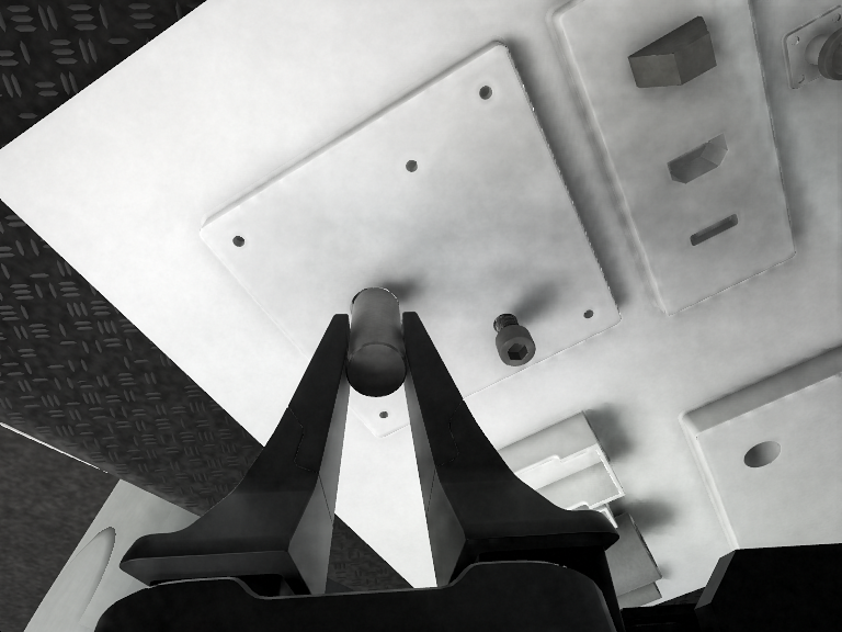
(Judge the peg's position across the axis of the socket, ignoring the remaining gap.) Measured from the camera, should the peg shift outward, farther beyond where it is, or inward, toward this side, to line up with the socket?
Outward
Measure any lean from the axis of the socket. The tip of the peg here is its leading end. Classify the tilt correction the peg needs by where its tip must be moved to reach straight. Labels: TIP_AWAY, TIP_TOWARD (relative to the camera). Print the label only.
TIP_TOWARD
